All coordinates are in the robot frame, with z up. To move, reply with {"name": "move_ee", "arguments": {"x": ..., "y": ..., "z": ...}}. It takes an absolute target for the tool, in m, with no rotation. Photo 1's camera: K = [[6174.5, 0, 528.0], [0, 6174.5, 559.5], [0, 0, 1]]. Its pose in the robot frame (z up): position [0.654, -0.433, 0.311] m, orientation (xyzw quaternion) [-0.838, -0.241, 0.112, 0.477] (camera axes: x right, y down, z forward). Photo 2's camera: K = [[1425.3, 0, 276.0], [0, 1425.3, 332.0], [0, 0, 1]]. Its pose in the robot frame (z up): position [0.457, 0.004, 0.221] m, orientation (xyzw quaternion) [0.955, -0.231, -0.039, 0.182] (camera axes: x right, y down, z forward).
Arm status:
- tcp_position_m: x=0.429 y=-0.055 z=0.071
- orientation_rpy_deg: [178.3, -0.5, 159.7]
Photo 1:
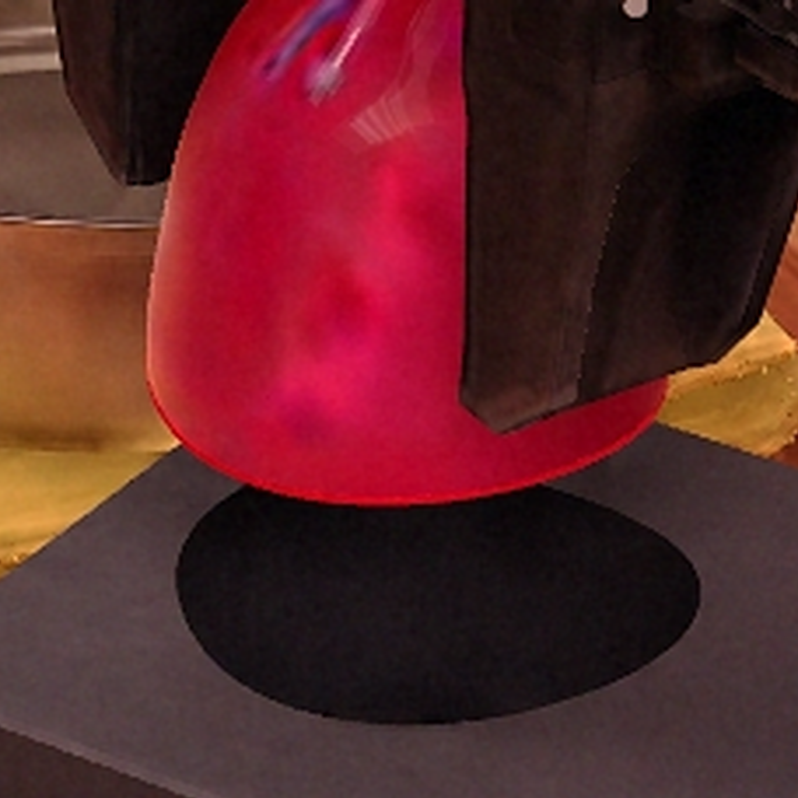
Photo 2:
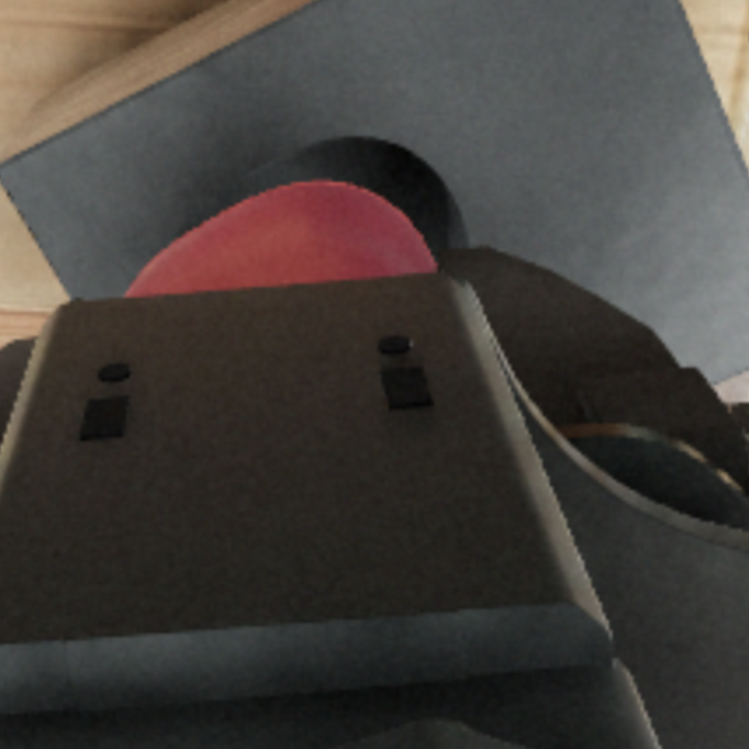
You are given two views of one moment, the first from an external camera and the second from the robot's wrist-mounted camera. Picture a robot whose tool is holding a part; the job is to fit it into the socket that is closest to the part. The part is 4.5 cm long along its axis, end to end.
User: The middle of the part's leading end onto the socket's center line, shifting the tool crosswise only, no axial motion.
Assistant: {"name": "move_ee", "arguments": {"x": 0.434, "y": -0.057, "z": 0.071}}
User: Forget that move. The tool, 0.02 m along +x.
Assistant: {"name": "move_ee", "arguments": {"x": 0.449, "y": -0.055, "z": 0.071}}
